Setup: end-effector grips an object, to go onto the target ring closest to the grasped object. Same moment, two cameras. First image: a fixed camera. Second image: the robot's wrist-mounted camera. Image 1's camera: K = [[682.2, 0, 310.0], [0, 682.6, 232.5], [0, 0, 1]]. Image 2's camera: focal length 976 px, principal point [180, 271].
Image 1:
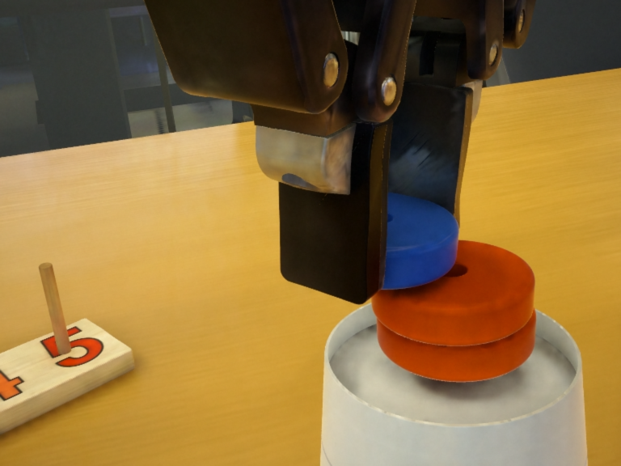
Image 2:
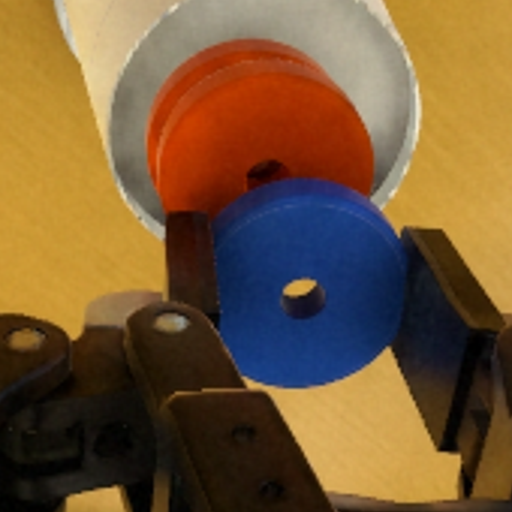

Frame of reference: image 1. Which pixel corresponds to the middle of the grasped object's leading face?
[375, 255]
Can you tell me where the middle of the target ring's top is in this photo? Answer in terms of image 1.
[450, 268]
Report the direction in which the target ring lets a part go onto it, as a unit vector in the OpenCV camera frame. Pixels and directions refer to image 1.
[0.08, 0.92, 0.39]
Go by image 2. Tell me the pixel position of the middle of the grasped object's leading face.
[295, 273]
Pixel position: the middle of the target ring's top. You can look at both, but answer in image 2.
[268, 181]
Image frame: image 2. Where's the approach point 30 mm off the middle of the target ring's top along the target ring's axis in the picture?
[298, 273]
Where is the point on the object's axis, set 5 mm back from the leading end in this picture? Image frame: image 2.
[299, 286]
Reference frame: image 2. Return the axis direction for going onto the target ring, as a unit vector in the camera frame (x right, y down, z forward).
[-0.07, -0.52, 0.85]
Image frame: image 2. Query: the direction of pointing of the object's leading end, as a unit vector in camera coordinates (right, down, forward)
[-0.03, -0.45, 0.89]
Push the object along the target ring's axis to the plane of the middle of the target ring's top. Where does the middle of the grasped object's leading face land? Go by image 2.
[292, 264]
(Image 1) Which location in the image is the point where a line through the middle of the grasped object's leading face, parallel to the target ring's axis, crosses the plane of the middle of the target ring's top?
[375, 267]
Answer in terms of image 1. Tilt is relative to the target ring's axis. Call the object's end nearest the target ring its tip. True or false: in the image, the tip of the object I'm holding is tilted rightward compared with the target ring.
False
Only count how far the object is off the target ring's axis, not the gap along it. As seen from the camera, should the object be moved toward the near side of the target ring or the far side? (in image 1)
near
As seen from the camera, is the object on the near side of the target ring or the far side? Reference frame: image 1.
far
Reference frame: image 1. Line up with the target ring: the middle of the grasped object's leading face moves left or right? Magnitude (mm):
right, 17.4 mm
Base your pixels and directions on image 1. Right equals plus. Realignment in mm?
17.4 mm
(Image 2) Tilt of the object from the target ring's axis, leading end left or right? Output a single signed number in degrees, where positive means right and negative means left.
1
